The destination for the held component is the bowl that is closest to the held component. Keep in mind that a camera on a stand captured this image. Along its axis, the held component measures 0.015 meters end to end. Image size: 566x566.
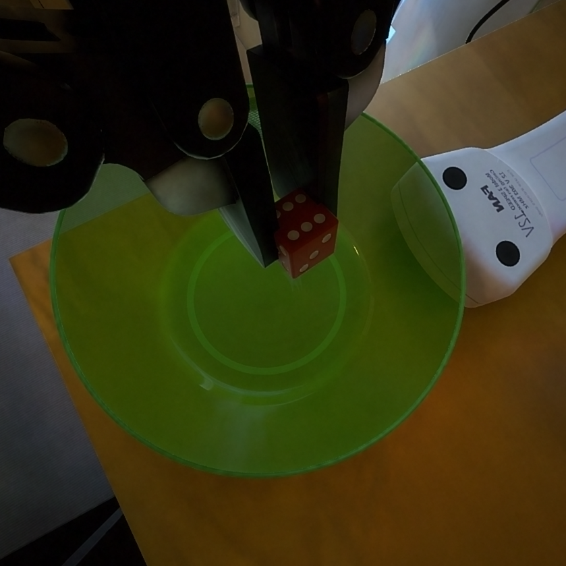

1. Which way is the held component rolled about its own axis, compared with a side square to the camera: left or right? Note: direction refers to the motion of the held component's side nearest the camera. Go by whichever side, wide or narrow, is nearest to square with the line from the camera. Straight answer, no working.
right

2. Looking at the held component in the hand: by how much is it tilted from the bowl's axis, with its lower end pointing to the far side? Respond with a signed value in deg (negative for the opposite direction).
-10

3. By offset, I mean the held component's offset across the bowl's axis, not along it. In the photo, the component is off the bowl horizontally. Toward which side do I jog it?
The left side

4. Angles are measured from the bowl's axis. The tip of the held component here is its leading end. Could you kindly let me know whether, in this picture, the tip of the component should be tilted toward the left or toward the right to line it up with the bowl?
The tip should be tilted toward the left.

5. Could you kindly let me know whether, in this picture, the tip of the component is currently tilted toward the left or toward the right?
The tip is tilted toward the right.
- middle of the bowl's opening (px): x=265, y=251
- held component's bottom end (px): x=299, y=249
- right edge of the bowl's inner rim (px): x=461, y=281
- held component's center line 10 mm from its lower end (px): x=297, y=227
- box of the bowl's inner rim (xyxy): [54, 86, 460, 472]
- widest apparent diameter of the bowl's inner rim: 407 px
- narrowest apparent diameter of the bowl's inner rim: 385 px
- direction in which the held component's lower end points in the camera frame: [0.08, 0.38, 0.92]
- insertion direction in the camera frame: [-0.06, 0.20, 0.98]
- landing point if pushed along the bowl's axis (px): x=298, y=253
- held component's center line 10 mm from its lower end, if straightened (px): x=303, y=234
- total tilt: 14°
